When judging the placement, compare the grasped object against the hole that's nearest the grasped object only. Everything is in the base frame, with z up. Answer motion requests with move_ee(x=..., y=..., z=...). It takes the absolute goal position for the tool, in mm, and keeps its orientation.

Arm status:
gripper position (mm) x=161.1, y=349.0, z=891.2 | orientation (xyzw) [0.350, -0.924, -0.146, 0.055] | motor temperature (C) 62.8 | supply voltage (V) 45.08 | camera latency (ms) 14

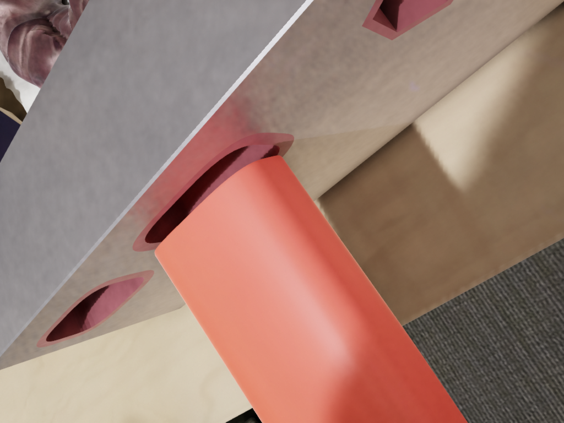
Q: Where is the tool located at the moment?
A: x=161.1, y=349.0, z=891.2
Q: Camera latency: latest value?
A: 14 ms
